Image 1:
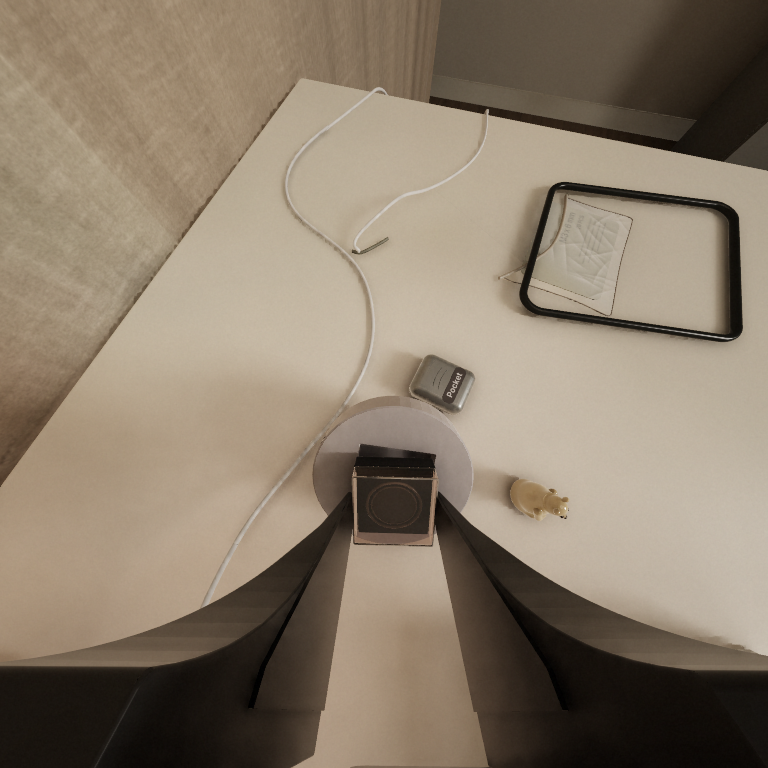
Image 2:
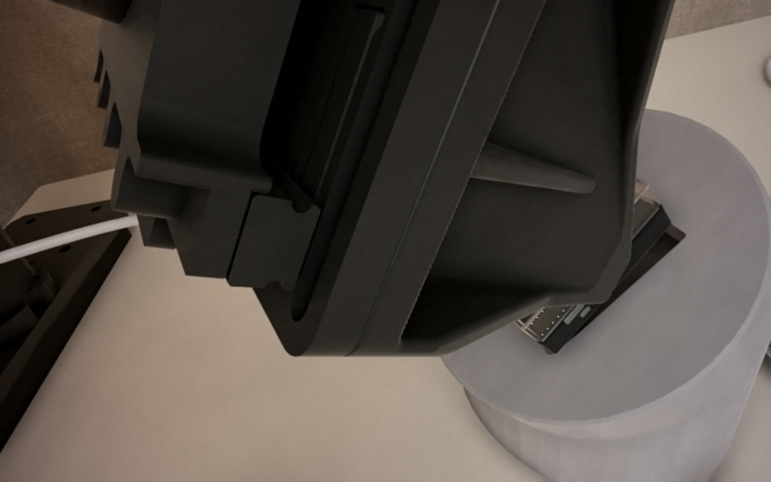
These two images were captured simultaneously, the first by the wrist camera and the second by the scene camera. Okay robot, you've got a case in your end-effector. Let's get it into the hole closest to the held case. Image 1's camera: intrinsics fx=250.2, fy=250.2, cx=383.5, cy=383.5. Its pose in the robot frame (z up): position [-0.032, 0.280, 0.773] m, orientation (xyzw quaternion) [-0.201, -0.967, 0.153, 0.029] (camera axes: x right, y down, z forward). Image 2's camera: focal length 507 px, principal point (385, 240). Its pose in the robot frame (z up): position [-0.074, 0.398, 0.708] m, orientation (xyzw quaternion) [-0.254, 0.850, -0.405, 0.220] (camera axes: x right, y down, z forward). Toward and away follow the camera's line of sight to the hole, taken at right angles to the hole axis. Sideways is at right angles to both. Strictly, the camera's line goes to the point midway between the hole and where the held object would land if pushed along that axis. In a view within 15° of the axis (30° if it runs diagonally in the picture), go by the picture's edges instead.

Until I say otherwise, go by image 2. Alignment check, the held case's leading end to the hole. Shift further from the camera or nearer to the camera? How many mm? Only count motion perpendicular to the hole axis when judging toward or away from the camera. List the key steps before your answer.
Image 2: leading end at (552, 249), hole at (561, 247)
Image 1: leading end at (393, 488), hole at (392, 481)
Let g be the gap along the axis, d the offset away from image 2's camera, and s the offset to the right in image 2
s ≈ -2.0 mm
In image 2 it looks 1.1 mm out along the axis: 0.59 g + 0.81 d + 0.01 s = 1.1
In image 1 it looks 3.7 mm out along the axis: 0.61 g - 0.18 d - 0.77 s = 3.7
Solving: g = 3.3 mm, d = -1.0 mm
Answer: 1.0 mm further
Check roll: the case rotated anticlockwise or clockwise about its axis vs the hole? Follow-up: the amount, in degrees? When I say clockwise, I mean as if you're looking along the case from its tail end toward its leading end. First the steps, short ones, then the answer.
Across its leading end, its midline runs from (502, 308) to (604, 189)
Matched to the hole, that would run from (496, 302) to (612, 193)
So it's rolled about 8° anticlockwise
Answer: 8 deg anticlockwise
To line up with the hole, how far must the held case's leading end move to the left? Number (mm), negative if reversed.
-2.0
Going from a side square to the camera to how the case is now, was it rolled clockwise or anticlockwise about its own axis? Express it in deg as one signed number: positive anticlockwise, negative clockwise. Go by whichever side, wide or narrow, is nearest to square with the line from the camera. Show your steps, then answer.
Across its leading end, its midline runs from (502, 308) to (604, 189)
Square to the camera, that would run from (494, 300) to (614, 195)
So it's rolled about 10° anticlockwise
Answer: +10
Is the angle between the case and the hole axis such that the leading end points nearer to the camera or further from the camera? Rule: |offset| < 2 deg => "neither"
neither
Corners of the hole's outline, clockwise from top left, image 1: (359, 443), (437, 454), (422, 516), (350, 507)
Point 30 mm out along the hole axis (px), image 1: (393, 524)
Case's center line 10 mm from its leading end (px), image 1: (393, 501)
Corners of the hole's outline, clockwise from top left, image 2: (466, 256), (570, 156), (689, 235), (550, 357)
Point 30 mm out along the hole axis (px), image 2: (509, 191)
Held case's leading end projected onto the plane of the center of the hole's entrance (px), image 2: (557, 255)
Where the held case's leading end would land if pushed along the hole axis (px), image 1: (393, 485)
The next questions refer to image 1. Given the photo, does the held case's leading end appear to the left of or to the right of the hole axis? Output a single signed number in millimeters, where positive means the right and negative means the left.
+0.5
